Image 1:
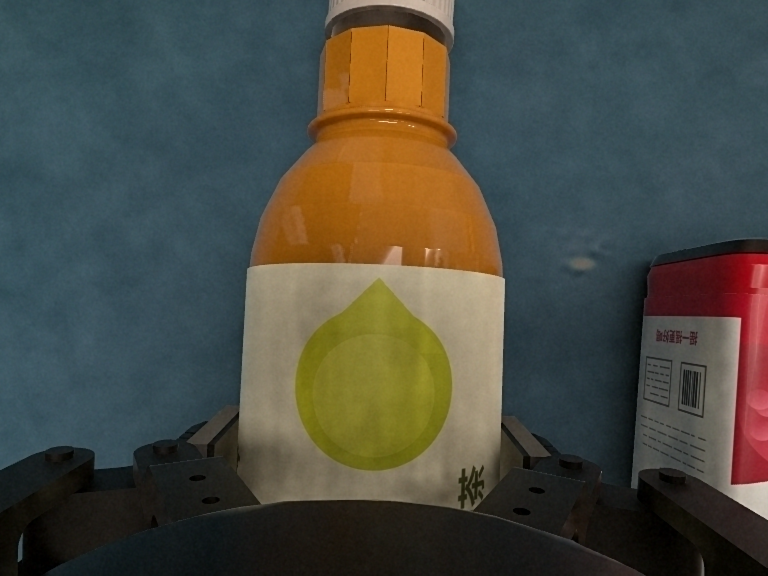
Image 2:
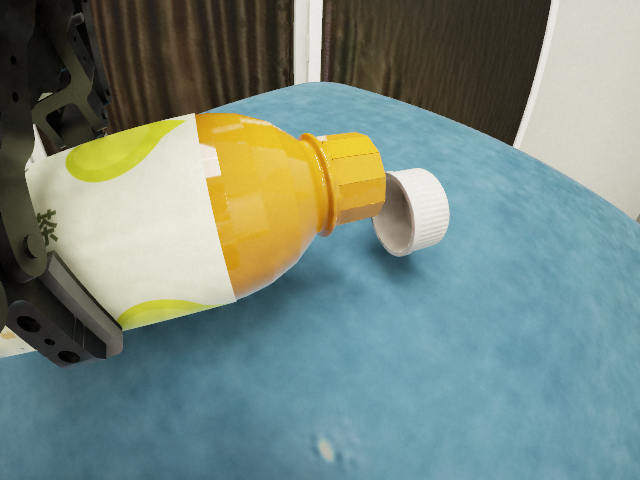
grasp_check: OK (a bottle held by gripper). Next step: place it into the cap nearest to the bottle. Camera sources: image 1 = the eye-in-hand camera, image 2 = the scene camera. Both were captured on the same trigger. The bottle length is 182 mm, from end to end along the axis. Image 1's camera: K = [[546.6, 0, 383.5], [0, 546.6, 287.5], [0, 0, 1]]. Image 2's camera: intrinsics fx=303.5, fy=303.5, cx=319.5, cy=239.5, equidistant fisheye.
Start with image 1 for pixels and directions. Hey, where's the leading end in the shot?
x=385, y=60
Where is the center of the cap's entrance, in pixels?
x=388, y=41
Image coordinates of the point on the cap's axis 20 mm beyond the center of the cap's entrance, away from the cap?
x=384, y=102
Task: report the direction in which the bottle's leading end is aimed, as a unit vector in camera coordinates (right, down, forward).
[0.04, -1.00, 0.06]
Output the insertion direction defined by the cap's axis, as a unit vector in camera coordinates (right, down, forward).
[0.07, -1.00, 0.05]
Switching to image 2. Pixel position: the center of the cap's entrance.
x=389, y=215
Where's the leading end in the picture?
x=361, y=175
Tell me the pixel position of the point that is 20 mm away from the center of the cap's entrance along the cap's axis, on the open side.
x=351, y=223
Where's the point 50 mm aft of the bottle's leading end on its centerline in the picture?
x=238, y=201
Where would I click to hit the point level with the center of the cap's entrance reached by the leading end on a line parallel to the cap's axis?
x=398, y=169
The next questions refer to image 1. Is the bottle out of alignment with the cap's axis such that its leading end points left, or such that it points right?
left
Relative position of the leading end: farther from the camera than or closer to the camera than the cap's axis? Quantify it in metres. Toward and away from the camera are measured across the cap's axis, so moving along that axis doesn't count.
closer, 0.0249 m
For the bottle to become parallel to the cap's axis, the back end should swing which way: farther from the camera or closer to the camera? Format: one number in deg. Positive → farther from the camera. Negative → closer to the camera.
0.6
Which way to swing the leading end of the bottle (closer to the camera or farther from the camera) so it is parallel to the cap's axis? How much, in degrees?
closer, 0.6°
